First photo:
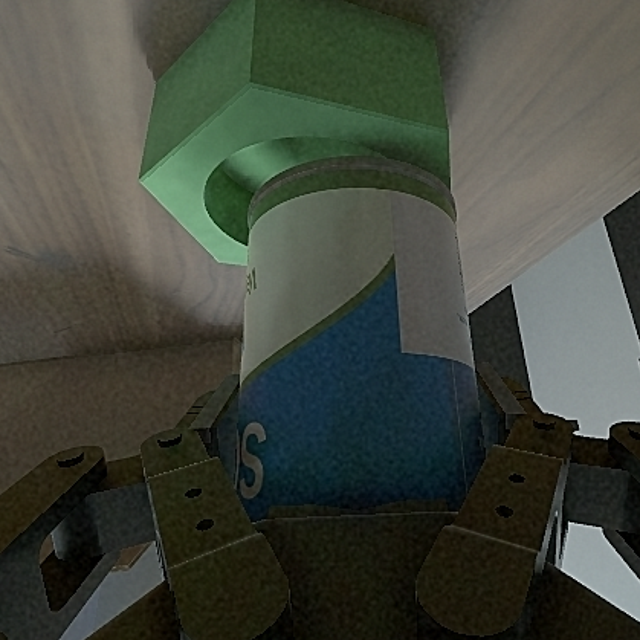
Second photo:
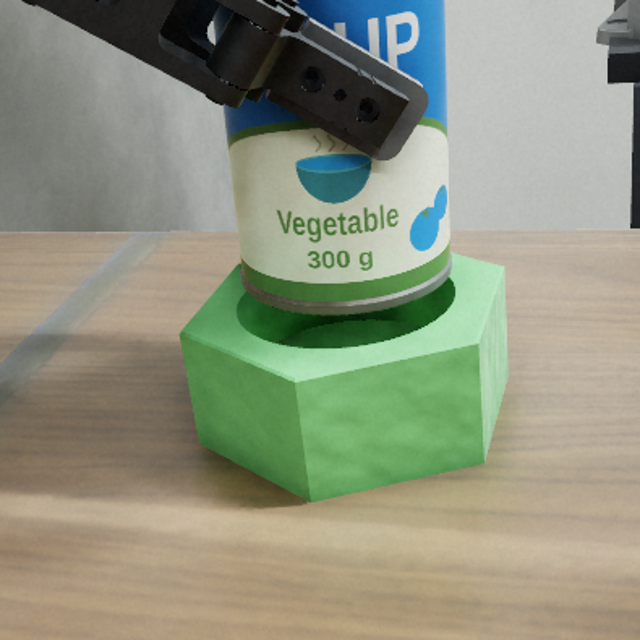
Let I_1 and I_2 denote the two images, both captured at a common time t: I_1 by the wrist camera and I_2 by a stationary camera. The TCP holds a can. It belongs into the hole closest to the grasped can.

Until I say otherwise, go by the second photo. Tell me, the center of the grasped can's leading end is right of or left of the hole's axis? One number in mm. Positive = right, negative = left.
+1.3
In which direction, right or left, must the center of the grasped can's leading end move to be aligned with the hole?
Left
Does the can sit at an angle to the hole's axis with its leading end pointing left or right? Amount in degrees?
Left, 2°
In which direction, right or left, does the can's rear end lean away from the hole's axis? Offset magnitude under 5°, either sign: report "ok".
ok
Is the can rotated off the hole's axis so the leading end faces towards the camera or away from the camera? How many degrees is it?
0°
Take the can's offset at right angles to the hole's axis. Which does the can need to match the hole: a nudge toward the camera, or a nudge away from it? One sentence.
It needs a nudge toward the camera.
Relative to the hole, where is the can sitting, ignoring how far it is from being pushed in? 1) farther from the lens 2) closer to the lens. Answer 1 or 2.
1
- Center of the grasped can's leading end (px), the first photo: (352, 221)
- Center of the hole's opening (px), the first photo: (311, 210)
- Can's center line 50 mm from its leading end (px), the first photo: (358, 372)
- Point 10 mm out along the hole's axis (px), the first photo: (311, 236)
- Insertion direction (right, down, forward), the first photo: [-0.05, -0.91, 0.42]
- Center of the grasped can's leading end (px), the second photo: (345, 269)
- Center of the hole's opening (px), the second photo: (344, 297)
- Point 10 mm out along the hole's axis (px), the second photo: (341, 267)
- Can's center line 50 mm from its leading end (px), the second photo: (335, 112)
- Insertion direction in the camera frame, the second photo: [0.13, 0.88, 0.45]
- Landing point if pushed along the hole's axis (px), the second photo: (346, 280)
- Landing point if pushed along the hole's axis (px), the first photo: (352, 211)
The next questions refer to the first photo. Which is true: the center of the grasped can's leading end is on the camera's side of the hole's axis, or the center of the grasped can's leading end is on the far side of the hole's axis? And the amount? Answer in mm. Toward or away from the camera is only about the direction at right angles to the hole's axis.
Far side, 1.1 mm
